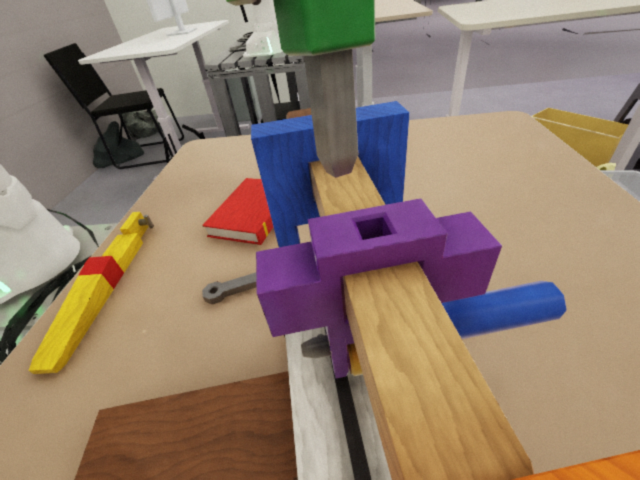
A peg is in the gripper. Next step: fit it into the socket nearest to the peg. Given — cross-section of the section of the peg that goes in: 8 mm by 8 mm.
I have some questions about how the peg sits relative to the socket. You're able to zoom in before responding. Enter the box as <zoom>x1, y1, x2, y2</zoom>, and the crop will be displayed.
<zoom>200, 0, 480, 280</zoom>
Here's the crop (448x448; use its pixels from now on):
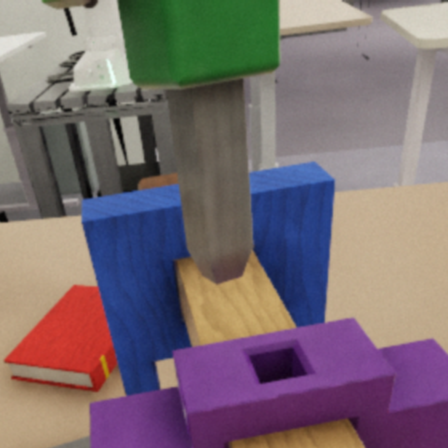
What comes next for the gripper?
Tilt the peg's back end 7.1° nearer to the camera, pivoting on its leading end. Twist it 18.6° clockwise, as seen from its back end. Shift the peg 8.8 mm to the right and 2.7 mm nearer to the camera. Then slide it straight in.
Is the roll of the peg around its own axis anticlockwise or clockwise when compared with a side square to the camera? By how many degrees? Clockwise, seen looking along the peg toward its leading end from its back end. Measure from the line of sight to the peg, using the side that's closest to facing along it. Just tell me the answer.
Anticlockwise, 27.8°
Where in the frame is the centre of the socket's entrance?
[277, 361]
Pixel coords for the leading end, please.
[222, 277]
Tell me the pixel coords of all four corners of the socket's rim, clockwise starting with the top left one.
[245, 350], [294, 341], [311, 372], [258, 382]
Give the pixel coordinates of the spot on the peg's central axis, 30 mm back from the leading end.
[202, 64]
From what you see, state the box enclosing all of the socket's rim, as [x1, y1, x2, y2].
[245, 341, 311, 382]
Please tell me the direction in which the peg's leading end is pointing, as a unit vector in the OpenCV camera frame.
[0.12, 0.83, 0.55]
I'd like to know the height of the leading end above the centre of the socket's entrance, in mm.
16.1 mm
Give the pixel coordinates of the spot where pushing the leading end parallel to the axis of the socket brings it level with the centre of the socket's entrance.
[228, 354]
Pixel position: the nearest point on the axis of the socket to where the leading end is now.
[277, 281]
